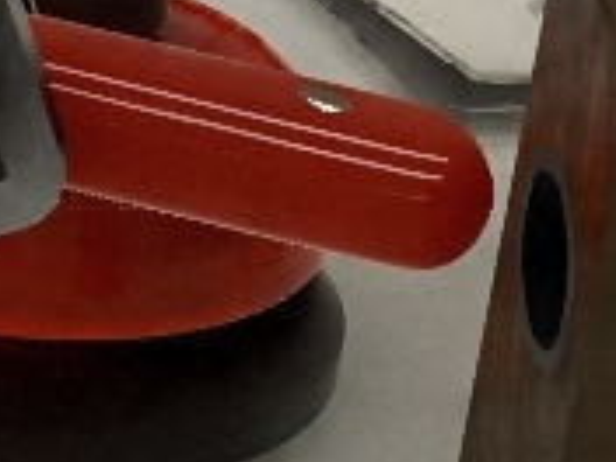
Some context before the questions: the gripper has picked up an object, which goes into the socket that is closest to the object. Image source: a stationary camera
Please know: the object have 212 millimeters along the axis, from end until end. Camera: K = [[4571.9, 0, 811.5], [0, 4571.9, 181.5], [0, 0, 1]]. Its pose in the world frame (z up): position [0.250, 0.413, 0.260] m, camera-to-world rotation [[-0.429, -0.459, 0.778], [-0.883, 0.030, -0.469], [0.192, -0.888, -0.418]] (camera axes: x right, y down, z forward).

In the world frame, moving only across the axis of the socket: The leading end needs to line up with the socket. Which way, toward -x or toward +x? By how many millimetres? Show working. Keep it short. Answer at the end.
Move toward the bottom of the picture ≈ 4.0 mm, along [-0.44, 0.11, -0.89]
Move away from the viewer ≈ -1.4 mm, along [0.87, -0.22, -0.45]
x: 4.0 × -0.44 + -1.4 × 0.87 = -3.0 mm
Answer: 3.0 mm -x
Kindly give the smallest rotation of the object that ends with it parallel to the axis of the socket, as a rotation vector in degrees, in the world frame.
[-9, 2, -1]
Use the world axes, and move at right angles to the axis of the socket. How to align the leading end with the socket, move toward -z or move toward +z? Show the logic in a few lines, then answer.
Move toward the bottom of the picture ≈ 4.0 mm, along [-0.44, 0.11, -0.89]
Move away from the viewer ≈ -1.4 mm, along [0.87, -0.22, -0.45]
z: 4.0 × -0.89 + -1.4 × -0.45 = -2.9 mm
Answer: -z
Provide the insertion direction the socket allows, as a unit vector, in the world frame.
[-0.24, -0.97, 0.00]
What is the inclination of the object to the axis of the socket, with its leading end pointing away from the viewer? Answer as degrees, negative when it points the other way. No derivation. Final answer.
5
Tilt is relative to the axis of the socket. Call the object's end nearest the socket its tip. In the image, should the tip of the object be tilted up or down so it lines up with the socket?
up
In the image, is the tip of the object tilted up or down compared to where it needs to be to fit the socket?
down
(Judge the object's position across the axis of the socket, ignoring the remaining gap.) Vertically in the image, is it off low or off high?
High
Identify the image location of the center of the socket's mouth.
(544, 259)
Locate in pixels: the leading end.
(488, 204)
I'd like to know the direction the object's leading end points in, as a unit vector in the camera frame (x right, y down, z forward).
[0.91, 0.22, 0.34]
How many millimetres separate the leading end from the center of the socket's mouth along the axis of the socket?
4.6 mm
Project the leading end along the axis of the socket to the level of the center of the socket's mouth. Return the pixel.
(544, 208)
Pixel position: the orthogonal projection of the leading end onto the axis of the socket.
(488, 254)
